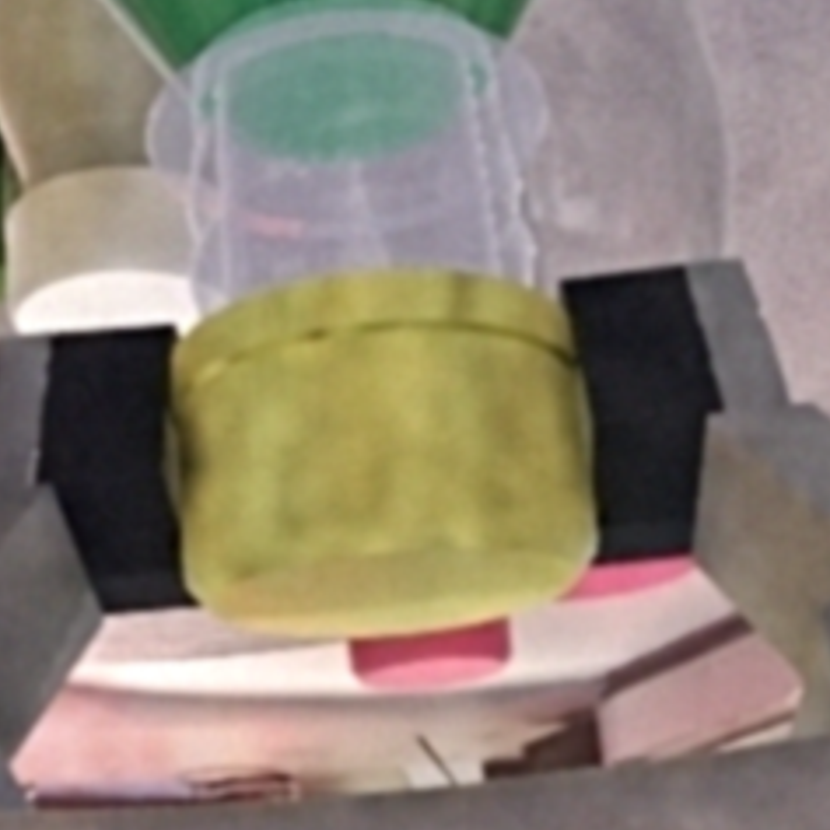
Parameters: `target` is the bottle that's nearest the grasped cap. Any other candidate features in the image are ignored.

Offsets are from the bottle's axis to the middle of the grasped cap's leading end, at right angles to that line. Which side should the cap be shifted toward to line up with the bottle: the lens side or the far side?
the lens side
